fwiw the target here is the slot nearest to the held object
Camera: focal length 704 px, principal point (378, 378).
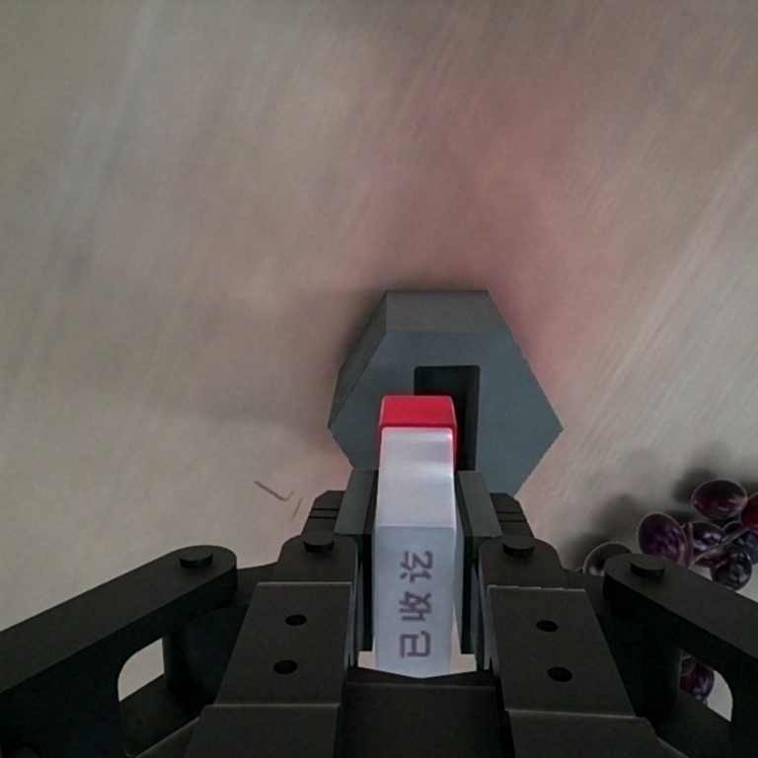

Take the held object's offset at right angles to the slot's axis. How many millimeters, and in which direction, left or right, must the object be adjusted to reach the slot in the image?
9.2 mm, right
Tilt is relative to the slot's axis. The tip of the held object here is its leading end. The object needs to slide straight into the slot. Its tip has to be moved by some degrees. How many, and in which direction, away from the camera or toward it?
4 degrees, toward the camera.
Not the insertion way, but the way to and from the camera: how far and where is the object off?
1.4 mm too close to the camera
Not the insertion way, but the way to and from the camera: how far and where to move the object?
1.4 mm farther from the camera
